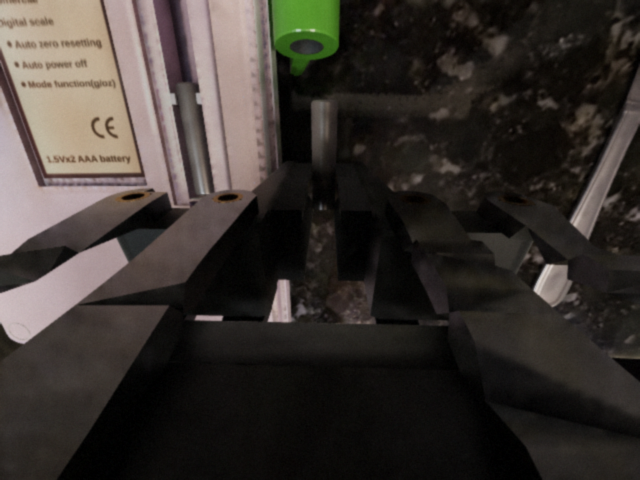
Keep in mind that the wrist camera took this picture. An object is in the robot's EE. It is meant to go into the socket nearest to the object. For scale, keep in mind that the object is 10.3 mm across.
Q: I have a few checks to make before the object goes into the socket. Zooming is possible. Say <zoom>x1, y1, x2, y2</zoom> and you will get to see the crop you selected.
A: <zoom>230, 10, 430, 210</zoom>
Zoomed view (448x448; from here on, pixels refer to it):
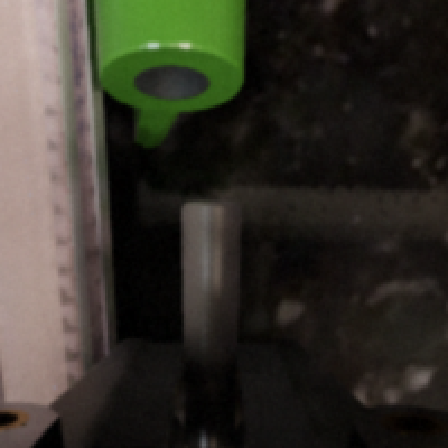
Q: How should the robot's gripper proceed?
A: Swing the object's tail end 6.8° to the near side, pivoting on its leading end. Move the object 0.007 m left and 0.002 m to the far side. Then push it straight in.
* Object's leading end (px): [211, 202]
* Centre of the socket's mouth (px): [171, 83]
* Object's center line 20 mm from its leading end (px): [210, 324]
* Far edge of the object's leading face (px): [210, 205]
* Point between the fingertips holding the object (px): [210, 400]
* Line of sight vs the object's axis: 84.8°
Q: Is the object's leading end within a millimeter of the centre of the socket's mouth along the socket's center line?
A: No
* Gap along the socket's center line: 0.018 m
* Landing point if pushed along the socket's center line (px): [211, 78]
